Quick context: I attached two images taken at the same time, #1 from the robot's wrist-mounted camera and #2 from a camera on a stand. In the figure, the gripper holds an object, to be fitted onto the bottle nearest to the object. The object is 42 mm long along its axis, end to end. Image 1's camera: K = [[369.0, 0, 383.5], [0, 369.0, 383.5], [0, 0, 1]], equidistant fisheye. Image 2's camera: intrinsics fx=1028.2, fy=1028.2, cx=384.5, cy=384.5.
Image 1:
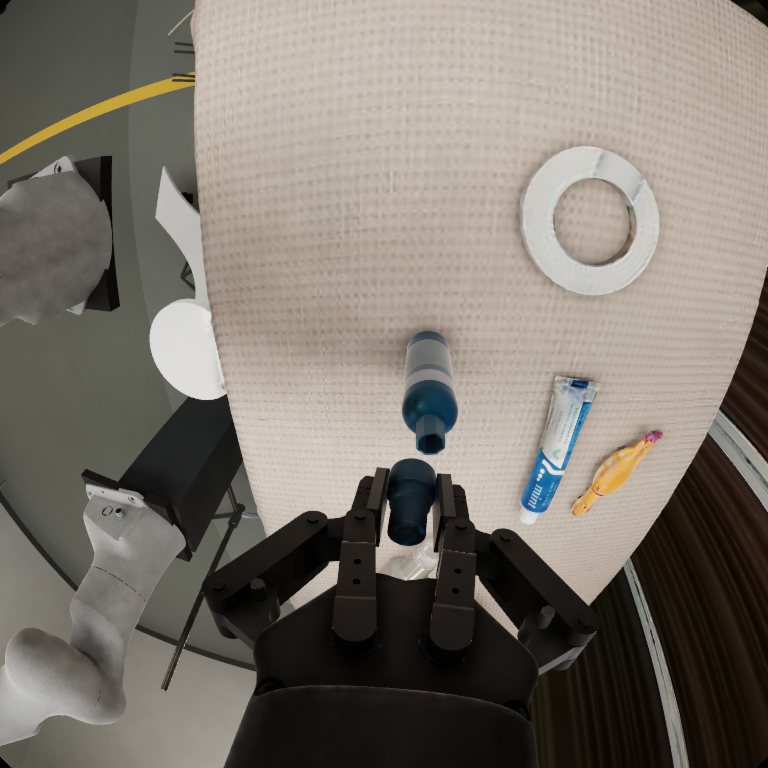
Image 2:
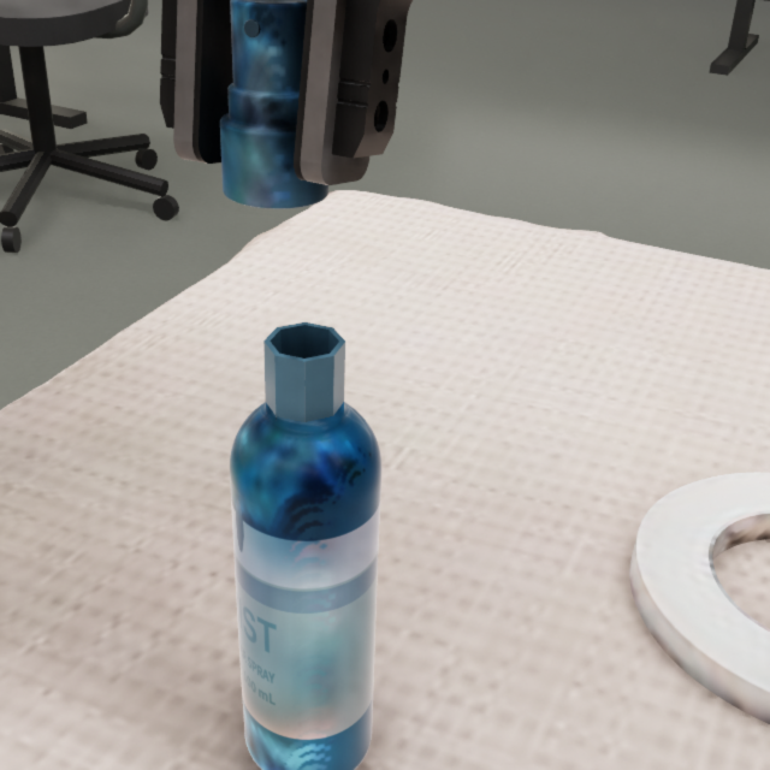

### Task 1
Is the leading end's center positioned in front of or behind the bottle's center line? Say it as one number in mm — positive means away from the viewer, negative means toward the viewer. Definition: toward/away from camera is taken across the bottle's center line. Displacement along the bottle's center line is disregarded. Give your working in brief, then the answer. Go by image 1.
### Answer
Image 1: leading end at (413,475), bottle at (430,444)
Image 2: leading end at (276,194), bottle at (304,340)
Let g be the gap along the axis, d the offset away from image 1's camera, and s the offset to the right in image 1
s ≈ -9.7 mm
In image 1 it looks 16.3 mm out along the axis: 0.64 g + 0.77 d + 0.03 s = 16.3
In image 2 it looks 33.1 mm out along the axis: 0.88 g - 0.43 d - 0.2 s = 33.1
Solving: g = 32.7 mm, d = -5.6 mm
=> -5.6
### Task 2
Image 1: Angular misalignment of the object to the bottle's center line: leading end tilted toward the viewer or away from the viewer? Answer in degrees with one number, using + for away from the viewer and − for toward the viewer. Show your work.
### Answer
If it were straight, the object would be seen about 45° from end-on
It's seen about 42° from end-on
Its tail end leans 45 - 42 = 3° toward the viewer, so its leading end points away from the viewer
=> +3
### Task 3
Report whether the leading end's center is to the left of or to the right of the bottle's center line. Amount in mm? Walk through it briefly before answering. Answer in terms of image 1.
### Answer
Leading end at (413,475), bottle at (430,444)
Gap along the axis ≈ 32.6 mm
Pushed straight on, it lands at (414,436)
Its miss has a component of 16.1 px to the left
Scale that way ≈ 1.66 px/mm
Offset = 16.1 / 1.66 = 9.7 mm
=> left, 9.7 mm
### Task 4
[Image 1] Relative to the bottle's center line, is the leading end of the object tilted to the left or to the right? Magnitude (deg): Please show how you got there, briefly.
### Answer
Leading end at (413,475)
30 mm back along its center line: (410,517)
If it were straight, that would be at (411,519)
The difference has a component of 1.0 px to the left
At about 2.14 px/mm, that's 1.0 / 2.14 = 0.5 mm
Its tail end leans asin(0.5 / 30) = 1° that way, so its leading end points to the right
=> right, 1°
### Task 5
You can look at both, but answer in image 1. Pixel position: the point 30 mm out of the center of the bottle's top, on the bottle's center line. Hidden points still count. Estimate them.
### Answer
(431,479)
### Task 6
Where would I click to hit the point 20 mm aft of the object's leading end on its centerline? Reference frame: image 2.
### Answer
(275,104)
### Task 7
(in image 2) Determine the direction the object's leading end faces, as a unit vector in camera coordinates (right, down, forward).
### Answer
[-0.04, 0.89, 0.46]
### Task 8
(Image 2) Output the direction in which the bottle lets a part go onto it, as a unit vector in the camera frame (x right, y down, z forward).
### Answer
[-0.03, 0.86, 0.51]
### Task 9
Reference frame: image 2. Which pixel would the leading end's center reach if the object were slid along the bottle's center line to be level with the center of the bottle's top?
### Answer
(278,322)
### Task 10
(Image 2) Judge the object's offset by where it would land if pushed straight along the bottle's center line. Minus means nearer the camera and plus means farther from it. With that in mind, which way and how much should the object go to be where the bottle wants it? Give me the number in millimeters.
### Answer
-9.4 mm
